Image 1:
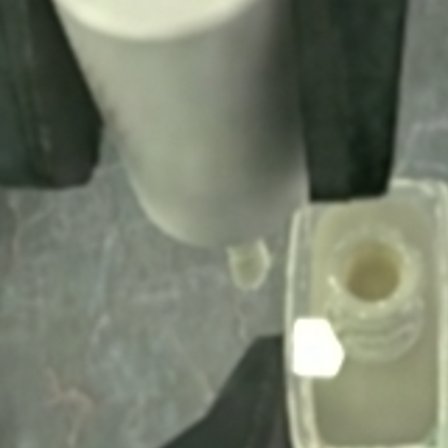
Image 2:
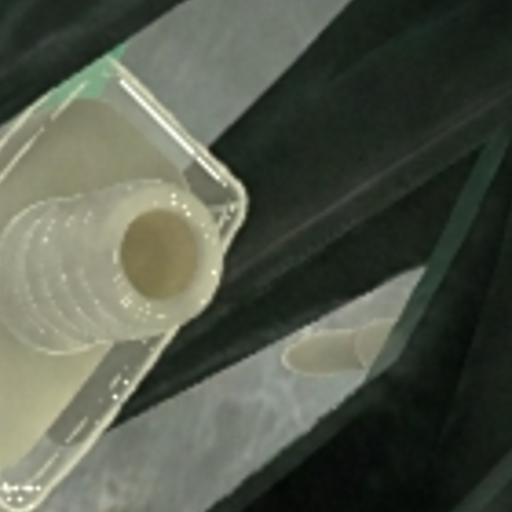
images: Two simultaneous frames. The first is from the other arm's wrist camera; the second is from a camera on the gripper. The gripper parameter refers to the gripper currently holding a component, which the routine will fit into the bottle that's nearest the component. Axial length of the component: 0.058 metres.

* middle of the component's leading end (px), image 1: (253, 279)
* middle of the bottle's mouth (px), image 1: (372, 271)
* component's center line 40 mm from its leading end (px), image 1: (203, 84)
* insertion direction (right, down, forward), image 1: [0.03, 0.34, 0.94]
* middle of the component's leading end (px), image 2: (295, 357)
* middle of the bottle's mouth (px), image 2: (163, 254)
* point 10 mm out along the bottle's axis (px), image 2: (244, 235)
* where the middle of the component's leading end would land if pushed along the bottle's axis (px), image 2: (283, 359)
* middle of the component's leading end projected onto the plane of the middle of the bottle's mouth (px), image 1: (255, 283)
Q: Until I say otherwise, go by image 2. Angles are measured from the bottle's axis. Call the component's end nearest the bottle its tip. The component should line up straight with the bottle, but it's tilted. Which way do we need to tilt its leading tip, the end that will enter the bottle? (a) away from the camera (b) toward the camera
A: b
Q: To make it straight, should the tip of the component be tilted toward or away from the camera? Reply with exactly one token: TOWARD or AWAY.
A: TOWARD
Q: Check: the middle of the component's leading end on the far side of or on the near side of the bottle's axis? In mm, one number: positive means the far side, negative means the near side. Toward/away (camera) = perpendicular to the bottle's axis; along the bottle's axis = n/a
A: 9
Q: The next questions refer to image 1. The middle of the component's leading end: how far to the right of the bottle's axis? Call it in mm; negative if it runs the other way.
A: -13
